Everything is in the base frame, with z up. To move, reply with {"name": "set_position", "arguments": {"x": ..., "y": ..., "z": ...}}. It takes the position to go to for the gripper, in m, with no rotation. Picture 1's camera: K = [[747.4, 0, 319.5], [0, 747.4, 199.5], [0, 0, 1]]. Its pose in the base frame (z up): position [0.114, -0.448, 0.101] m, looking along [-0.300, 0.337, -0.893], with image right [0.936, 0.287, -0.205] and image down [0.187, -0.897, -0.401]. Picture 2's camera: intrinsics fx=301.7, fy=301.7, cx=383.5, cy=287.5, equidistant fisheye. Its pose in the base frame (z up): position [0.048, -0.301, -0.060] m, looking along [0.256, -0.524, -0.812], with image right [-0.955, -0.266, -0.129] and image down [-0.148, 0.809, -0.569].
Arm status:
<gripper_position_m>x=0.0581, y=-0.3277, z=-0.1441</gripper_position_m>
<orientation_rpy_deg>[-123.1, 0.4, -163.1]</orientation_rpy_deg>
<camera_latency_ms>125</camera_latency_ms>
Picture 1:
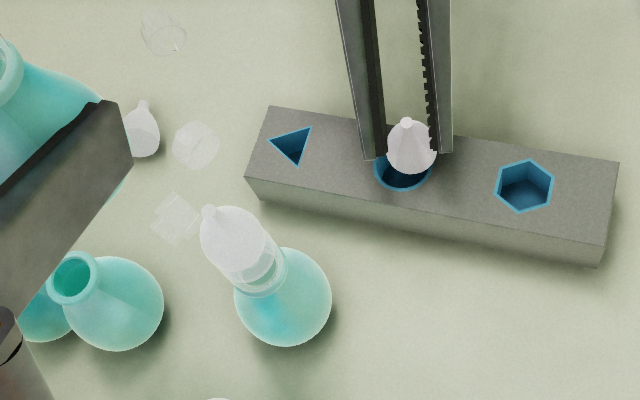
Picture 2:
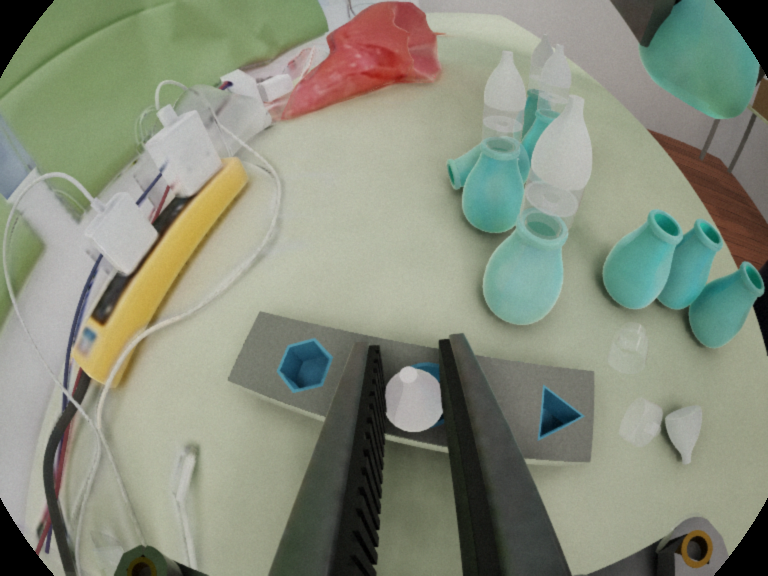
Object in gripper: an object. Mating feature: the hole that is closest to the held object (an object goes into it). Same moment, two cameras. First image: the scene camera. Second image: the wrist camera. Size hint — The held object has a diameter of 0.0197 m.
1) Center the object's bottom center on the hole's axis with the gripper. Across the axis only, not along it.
{"name": "set_position", "arguments": {"x": 0.0553, "y": -0.3325, "z": -0.1441}}
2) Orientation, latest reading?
[-123.1, 0.4, -163.1]
